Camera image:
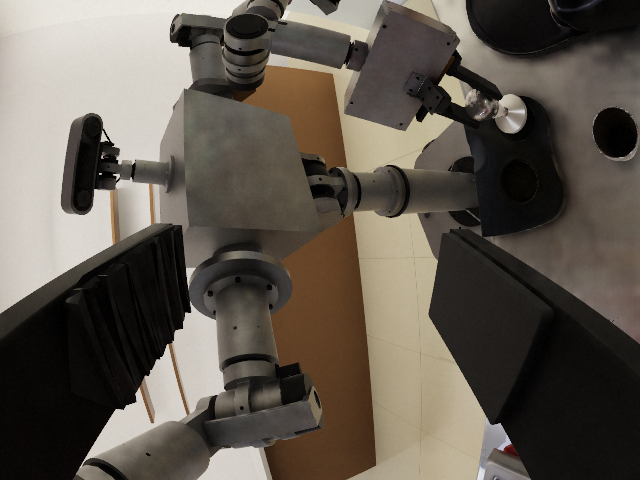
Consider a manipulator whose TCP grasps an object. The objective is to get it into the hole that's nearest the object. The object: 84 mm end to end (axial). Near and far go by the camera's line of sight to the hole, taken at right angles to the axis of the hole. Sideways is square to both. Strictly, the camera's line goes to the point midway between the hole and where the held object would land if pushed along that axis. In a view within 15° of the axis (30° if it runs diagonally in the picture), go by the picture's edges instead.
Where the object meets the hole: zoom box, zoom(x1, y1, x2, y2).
zoom(460, 60, 560, 160)
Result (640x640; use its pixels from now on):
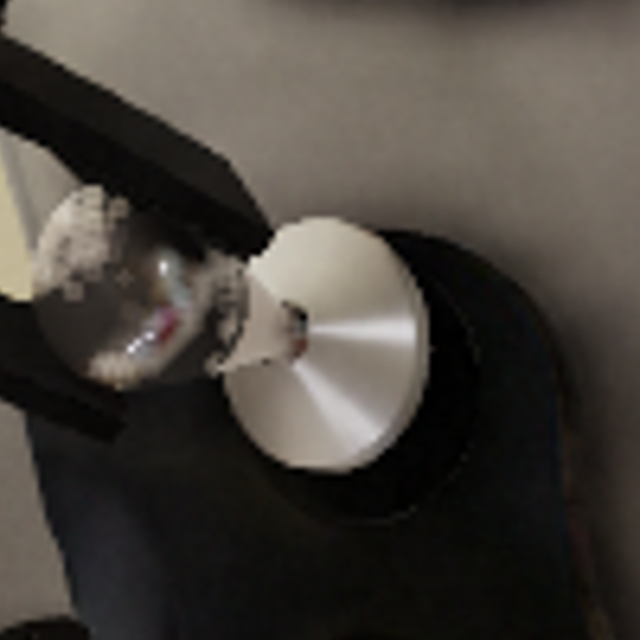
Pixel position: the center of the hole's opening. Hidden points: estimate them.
(351, 384)
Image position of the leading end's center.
(328, 347)
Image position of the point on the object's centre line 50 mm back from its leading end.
(194, 305)
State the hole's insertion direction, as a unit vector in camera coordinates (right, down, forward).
[0.89, -0.10, 0.44]
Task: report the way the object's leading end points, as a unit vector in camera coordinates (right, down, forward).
[0.95, -0.09, 0.31]
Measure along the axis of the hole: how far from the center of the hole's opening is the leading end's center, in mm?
Unclear at this size: probably 0 to 34 mm. A closer look would settle it.
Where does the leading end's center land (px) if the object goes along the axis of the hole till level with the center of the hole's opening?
(348, 356)
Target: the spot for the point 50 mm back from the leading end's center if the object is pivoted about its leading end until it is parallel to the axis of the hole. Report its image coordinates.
(221, 299)
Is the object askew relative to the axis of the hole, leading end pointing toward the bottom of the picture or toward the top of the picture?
up
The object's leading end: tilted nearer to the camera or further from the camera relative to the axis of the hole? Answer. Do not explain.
nearer
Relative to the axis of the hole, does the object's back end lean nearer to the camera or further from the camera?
further
